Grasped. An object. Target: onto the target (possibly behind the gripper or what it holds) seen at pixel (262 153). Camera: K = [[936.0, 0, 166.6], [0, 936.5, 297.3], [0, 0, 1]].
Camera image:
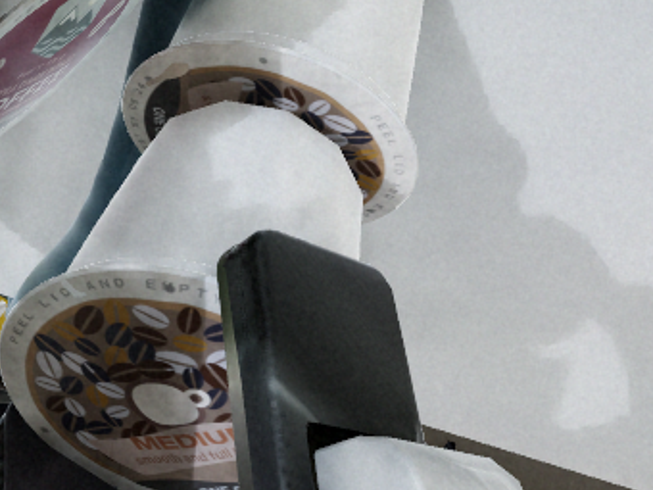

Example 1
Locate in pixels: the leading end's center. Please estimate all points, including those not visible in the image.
(248, 195)

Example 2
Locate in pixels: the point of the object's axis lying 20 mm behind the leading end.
(220, 279)

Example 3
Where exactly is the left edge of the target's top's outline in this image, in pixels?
(119, 107)

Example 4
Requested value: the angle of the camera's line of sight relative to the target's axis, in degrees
57

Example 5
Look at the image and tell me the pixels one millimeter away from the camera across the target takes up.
3.3

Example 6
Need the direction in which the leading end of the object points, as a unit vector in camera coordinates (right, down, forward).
[0.26, -0.70, 0.67]

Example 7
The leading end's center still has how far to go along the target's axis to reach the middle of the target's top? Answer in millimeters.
8.5 mm

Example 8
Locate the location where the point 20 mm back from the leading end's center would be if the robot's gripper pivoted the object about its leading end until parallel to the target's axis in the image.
(213, 302)

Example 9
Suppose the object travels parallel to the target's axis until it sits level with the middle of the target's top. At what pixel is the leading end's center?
(262, 153)

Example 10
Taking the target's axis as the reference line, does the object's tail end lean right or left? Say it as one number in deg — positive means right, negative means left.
0

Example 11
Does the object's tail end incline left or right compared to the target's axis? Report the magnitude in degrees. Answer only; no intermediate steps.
0°

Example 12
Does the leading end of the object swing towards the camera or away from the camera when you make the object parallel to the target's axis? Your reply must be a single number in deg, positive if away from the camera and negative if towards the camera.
-19

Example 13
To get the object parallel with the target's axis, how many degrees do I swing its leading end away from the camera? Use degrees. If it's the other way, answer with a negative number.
-19

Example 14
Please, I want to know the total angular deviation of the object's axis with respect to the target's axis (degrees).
19
